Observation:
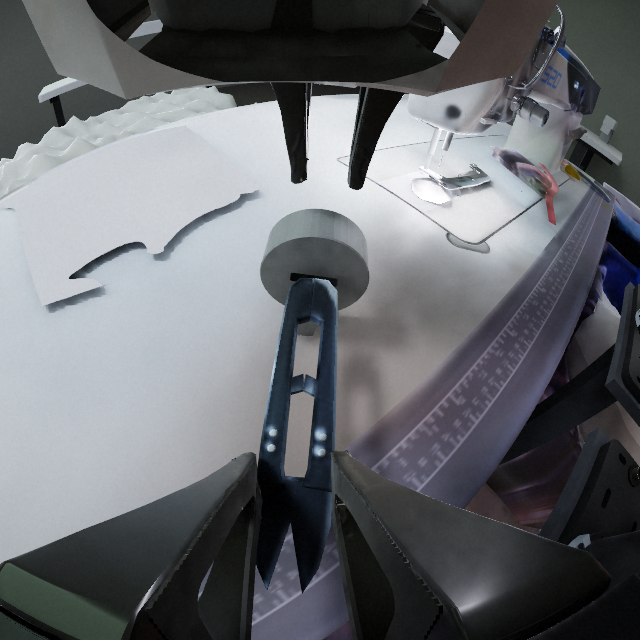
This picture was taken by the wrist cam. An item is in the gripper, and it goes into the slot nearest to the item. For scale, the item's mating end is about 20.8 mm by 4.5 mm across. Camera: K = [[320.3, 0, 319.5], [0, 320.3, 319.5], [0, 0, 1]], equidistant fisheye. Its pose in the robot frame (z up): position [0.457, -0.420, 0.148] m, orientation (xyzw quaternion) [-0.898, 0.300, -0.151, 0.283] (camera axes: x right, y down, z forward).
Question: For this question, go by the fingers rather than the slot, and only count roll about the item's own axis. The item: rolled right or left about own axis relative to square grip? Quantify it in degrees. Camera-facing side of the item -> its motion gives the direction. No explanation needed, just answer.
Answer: Left, 1 degree

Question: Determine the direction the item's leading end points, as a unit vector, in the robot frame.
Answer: [0.67, 0.74, 0.00]

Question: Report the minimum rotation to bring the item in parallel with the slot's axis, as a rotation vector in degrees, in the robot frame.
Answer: [0, 0, 0]

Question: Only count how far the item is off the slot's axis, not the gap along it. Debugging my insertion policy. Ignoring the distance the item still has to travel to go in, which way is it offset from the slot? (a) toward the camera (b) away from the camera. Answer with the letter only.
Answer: a

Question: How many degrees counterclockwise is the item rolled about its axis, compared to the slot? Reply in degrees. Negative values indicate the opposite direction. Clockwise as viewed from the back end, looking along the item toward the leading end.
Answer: 5

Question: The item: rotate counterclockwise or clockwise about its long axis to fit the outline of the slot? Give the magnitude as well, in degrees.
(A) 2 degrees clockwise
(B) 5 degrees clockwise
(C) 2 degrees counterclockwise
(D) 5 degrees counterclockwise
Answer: B

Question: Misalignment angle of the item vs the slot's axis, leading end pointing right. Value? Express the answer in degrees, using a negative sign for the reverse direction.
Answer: 0

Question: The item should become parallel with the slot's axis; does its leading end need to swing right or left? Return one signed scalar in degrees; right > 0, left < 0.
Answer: 0

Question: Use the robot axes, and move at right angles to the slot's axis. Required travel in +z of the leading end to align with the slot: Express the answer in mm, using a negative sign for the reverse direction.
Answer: -3.2
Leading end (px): (314, 281)
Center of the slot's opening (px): (314, 279)
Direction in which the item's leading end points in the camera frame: [0.06, -0.79, 0.61]
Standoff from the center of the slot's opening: 3.9 mm
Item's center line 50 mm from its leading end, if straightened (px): (304, 387)
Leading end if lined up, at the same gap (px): (313, 285)
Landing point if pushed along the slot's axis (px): (314, 274)
